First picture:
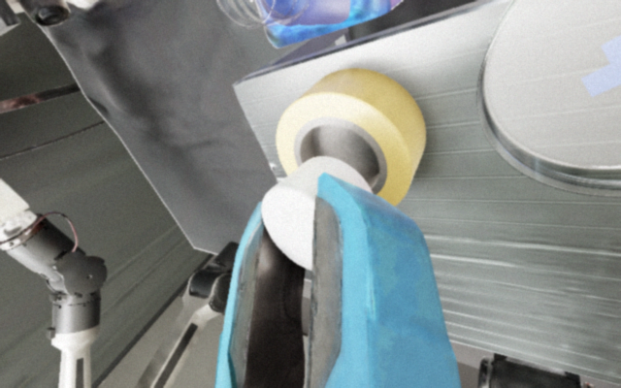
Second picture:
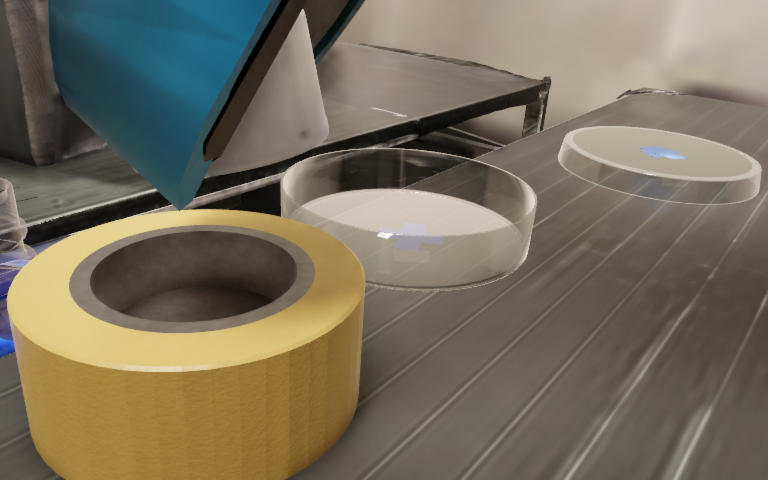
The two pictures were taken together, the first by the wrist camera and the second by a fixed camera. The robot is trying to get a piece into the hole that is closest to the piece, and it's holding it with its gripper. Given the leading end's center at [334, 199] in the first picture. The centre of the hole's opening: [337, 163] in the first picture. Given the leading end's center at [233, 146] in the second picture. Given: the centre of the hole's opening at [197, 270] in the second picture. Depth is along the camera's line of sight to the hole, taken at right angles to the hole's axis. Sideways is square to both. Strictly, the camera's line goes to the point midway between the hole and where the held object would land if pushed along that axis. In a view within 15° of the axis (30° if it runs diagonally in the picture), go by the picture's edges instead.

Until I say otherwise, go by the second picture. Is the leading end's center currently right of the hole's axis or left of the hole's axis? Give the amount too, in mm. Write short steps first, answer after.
Leading end at [233, 146], hole at [197, 270]
Gap along the axis ≈ 26.1 mm
Pushed straight in, it lands at [236, 259]
Its miss has a component of 39.2 px right
Scale that way ≈ 4.69 px/mm
Offset = 39.2 / 4.69 = 8.4 mm
So: 8.4 mm right

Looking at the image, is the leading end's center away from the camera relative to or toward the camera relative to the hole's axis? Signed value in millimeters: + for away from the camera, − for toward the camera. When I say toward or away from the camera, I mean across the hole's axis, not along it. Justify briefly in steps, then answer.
The second picture: leading end at [233, 146], hole at [197, 270]
The first picture: leading end at [334, 199], hole at [337, 163]
Let g be the gap along the axis, d the offset away from the second picture's camera, and s the offset to the right in the second picture
s ≈ 8.4 mm
In the second picture it looks 25.3 mm out along the axis: 0.89 g + 0.45 d - 0.01 s = 25.3
In the first picture it looks 13.5 mm out along the axis: 0.67 g - 0.74 d - 0.09 s = 13.5
Solving: g = 26.2 mm, d = 4.5 mm
So: 4.5

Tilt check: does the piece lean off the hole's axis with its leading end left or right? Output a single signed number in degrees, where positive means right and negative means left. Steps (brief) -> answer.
Leading end at [233, 146]
10 mm back along its center line: [222, 99]
If it were straight, that would be at [231, 99]
The difference has a component of 9.2 px left
At about 5.07 px/mm, that's 9.2 / 5.07 = 1.8 mm
Its rear end leans asin(1.8 / 10) = 10° that way, so its leading end points right
So: 10

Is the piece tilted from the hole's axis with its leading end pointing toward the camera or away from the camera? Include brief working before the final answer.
If it were straight, the piece would be seen about 73° from end-on
It's seen about 77° from end-on
Its rear end leans 77 - 73 = 4° away from the camera, so its leading end points toward the camera
So: Toward
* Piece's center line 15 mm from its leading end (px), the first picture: [314, 217]
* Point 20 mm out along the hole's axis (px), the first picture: [320, 187]
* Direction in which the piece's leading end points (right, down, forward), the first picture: [0.58, -0.48, 0.66]
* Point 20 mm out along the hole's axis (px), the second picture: [192, 182]
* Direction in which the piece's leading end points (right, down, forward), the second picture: [0.13, 0.91, 0.40]
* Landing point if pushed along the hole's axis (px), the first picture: [355, 165]

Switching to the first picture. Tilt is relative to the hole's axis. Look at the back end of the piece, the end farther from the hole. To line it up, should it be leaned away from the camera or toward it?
Away
